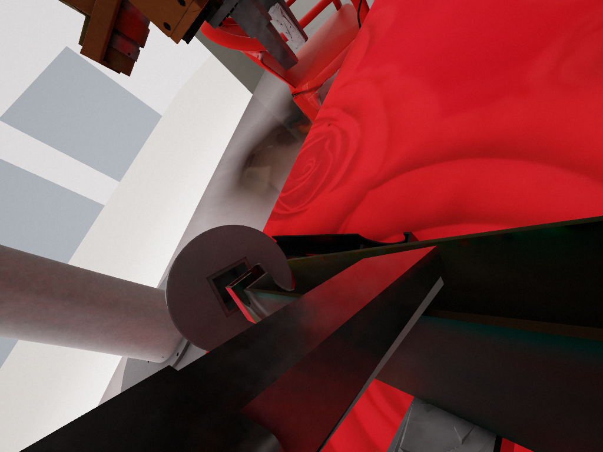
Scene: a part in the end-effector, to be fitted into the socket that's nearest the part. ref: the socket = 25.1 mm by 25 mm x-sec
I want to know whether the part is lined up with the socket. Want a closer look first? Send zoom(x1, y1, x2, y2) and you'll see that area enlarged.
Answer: zoom(180, 220, 320, 360)
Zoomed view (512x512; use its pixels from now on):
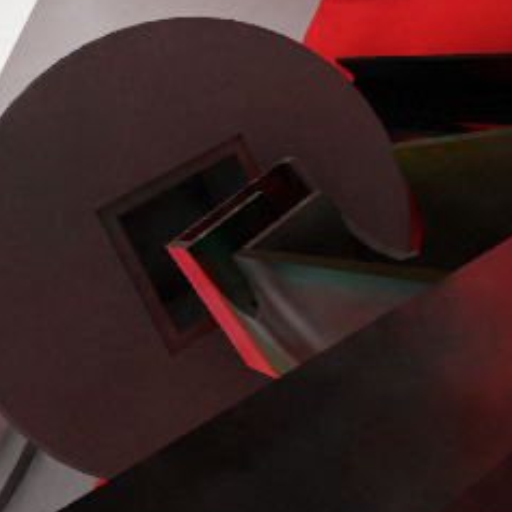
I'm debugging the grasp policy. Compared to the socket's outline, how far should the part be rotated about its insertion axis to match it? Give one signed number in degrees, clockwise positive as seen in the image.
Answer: 7.0°
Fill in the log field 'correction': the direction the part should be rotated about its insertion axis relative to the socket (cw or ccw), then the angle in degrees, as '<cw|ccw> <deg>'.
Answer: cw 7.0
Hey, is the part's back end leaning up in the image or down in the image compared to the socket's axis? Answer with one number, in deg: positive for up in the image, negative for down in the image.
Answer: -0.6
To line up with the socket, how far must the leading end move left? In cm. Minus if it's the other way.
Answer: 0.24
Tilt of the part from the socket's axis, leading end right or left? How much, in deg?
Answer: Left, 0.8°
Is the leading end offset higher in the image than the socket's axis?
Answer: No
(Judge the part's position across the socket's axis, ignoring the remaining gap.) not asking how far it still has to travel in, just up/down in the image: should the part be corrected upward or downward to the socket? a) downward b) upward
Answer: b
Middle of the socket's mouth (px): (207, 240)
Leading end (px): (266, 259)
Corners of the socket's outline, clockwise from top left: (116, 216), (234, 151), (292, 262), (178, 334)
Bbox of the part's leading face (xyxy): [165, 158, 358, 365]
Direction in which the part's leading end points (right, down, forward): [-0.49, 0.17, 0.86]
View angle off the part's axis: 18.9°
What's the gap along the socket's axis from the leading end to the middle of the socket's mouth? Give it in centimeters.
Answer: Hard to tell when looking along the axis: probably 1.70 to 3.70 cm. A side view would help.
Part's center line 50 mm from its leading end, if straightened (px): (396, 273)
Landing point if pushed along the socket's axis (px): (219, 253)
